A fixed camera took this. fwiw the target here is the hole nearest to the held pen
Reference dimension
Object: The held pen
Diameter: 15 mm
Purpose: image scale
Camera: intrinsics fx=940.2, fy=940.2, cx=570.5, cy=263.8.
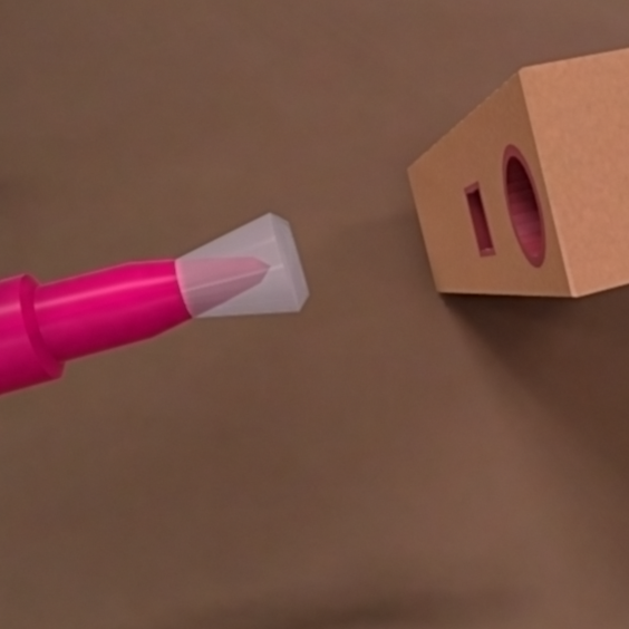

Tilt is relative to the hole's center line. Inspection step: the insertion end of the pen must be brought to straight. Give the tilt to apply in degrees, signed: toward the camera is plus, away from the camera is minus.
-3.5°
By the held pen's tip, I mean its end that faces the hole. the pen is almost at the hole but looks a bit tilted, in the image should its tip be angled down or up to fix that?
its tip should be angled down.
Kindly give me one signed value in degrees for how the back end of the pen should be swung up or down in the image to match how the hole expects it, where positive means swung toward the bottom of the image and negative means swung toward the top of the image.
-2.0°
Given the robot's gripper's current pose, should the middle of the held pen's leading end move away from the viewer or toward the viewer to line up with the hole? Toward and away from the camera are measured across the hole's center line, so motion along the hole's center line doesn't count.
toward
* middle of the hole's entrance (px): (523, 206)
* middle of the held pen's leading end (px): (298, 258)
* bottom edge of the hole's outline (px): (534, 256)
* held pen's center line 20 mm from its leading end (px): (156, 296)
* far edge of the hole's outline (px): (510, 209)
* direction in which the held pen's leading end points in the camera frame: [0.93, -0.27, 0.24]
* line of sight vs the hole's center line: 74.6°
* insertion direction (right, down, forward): [0.92, -0.24, 0.30]
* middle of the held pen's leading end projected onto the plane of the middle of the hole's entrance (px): (518, 207)
